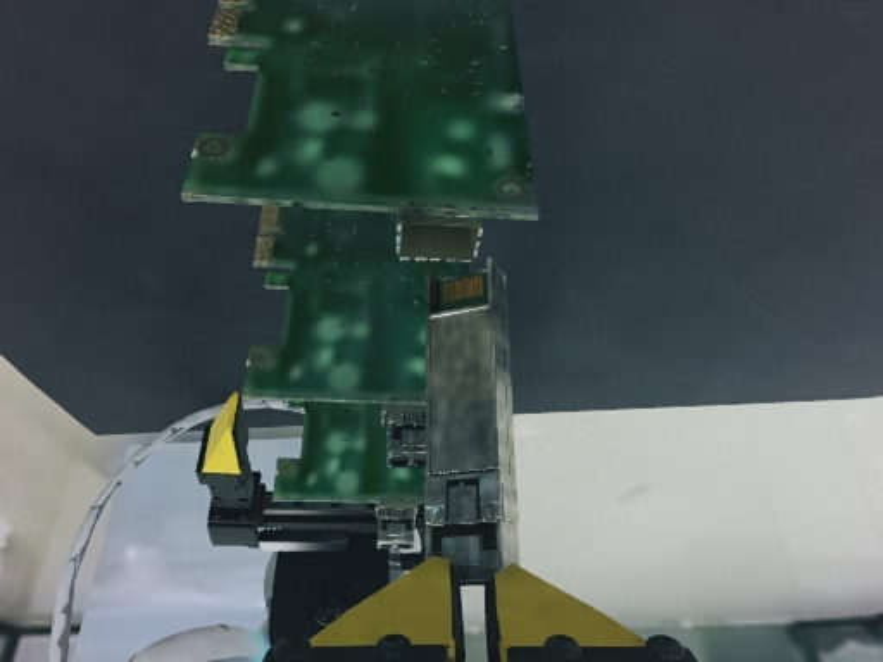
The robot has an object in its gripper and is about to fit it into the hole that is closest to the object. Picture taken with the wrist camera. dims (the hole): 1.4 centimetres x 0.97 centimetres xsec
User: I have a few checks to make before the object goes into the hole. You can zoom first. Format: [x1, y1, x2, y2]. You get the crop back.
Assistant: [250, 100, 660, 510]
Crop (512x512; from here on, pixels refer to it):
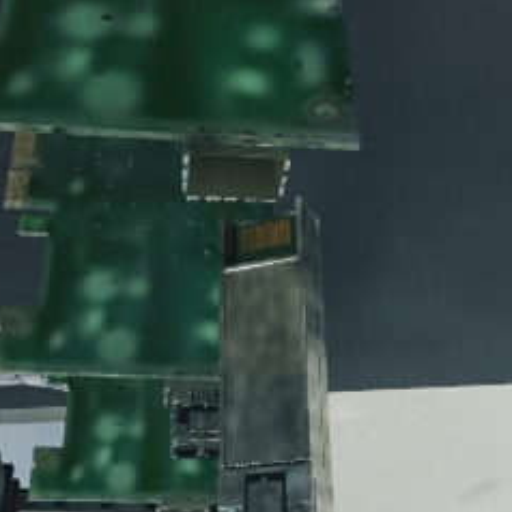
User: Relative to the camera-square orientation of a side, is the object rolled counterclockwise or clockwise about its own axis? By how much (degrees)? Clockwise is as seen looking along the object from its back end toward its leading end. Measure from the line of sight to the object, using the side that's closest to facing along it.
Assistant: counterclockwise, 21 degrees
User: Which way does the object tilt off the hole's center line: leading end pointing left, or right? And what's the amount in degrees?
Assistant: right, 1 degree
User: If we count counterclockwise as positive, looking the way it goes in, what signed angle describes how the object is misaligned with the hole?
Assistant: 30°
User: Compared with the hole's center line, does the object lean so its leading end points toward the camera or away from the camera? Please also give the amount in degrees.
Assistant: toward, 11 degrees
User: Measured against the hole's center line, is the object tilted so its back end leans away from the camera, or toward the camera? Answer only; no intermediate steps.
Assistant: away
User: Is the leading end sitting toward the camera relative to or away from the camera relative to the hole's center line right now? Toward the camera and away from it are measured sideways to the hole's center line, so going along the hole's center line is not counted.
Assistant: away
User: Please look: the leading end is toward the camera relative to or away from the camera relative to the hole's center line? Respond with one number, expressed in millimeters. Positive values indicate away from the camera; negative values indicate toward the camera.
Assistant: 7
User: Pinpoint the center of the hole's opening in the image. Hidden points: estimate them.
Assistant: x=234, y=177
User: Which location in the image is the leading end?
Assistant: x=268, y=212
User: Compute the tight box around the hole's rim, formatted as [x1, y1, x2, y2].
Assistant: [186, 152, 286, 200]
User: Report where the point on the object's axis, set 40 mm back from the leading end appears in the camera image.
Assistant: x=275, y=472
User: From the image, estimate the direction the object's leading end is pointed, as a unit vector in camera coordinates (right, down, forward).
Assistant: [-0.01, -0.93, 0.38]
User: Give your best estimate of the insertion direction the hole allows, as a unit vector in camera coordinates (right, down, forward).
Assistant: [-0.02, -0.84, 0.55]
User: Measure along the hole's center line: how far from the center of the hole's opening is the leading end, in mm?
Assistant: 1 mm
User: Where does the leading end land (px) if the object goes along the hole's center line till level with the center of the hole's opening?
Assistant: x=268, y=205
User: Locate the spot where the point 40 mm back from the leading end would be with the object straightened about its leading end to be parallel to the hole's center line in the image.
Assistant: x=280, y=456
